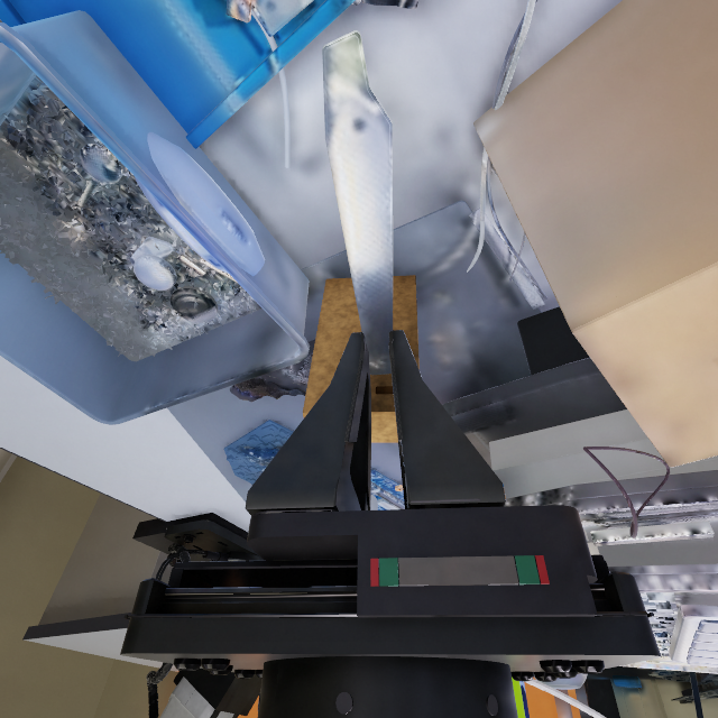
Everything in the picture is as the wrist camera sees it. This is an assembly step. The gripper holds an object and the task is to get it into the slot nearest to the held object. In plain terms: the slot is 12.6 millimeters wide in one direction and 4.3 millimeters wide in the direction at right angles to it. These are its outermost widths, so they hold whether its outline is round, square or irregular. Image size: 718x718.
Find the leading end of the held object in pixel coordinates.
(381, 373)

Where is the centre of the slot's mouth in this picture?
(390, 390)

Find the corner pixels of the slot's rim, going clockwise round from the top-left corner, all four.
(375, 386), (404, 386), (404, 394), (375, 394)

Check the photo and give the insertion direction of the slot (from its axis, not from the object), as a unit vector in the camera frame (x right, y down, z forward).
[0.10, 0.67, 0.74]

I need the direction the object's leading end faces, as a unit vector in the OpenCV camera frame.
[0.09, 0.60, 0.79]

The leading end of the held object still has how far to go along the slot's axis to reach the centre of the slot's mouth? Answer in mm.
13.7 mm

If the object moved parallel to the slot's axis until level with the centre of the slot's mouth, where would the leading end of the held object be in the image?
(383, 393)

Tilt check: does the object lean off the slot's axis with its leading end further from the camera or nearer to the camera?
Further

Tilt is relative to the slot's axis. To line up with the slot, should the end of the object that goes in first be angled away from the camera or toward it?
toward

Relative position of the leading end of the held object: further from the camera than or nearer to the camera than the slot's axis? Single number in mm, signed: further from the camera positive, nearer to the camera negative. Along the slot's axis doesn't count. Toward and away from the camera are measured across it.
-1.8

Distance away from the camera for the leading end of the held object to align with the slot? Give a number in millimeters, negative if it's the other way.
1.8

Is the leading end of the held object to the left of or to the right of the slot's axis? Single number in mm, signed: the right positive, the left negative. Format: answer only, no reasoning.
-2.9

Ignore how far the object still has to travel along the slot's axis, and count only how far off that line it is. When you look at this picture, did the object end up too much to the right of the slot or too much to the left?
left
